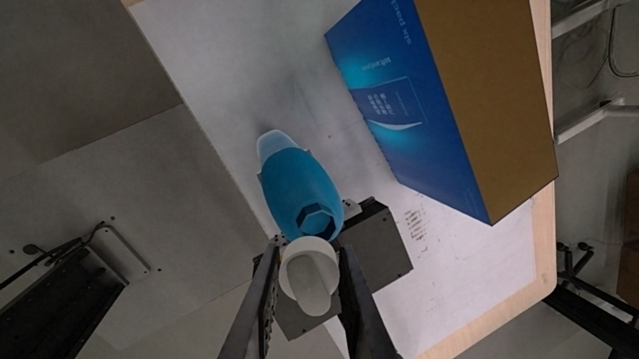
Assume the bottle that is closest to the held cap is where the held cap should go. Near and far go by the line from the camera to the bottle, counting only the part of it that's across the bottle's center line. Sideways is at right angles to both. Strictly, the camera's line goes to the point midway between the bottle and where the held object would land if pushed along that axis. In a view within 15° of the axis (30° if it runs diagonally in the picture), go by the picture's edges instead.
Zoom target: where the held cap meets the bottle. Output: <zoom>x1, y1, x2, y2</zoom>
<zoom>250, 170, 400, 320</zoom>
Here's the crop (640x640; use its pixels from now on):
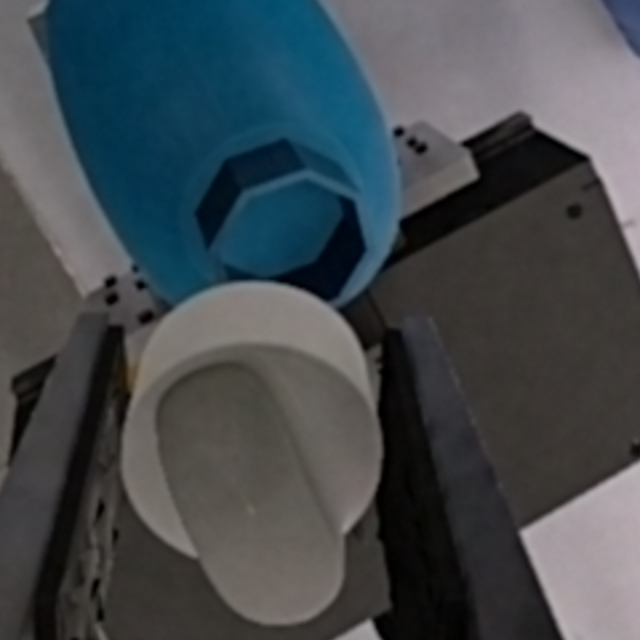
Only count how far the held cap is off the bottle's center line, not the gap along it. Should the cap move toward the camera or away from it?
toward
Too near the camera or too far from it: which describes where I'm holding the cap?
Too far from it.
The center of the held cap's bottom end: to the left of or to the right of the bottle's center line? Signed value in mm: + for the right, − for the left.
-13.6
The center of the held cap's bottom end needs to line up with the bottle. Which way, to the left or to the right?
Right
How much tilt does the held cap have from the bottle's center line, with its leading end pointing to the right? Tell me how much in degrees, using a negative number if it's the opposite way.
12
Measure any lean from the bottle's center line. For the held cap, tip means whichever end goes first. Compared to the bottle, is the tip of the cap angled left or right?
Right.
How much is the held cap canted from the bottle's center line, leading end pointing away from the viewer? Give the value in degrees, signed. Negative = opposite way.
6
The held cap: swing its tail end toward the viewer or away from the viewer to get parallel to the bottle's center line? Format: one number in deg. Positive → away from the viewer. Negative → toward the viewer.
6
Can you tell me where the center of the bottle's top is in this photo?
(294, 249)
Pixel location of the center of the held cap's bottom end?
(252, 384)
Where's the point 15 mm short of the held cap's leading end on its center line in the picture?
(252, 457)
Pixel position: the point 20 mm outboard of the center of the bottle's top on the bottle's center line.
(334, 320)
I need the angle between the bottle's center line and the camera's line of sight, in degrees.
32
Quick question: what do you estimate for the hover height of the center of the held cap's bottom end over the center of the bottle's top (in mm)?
15.8
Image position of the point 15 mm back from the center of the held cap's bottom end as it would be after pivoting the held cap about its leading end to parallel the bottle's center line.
(280, 456)
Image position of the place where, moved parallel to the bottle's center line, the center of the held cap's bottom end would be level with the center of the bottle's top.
(229, 322)
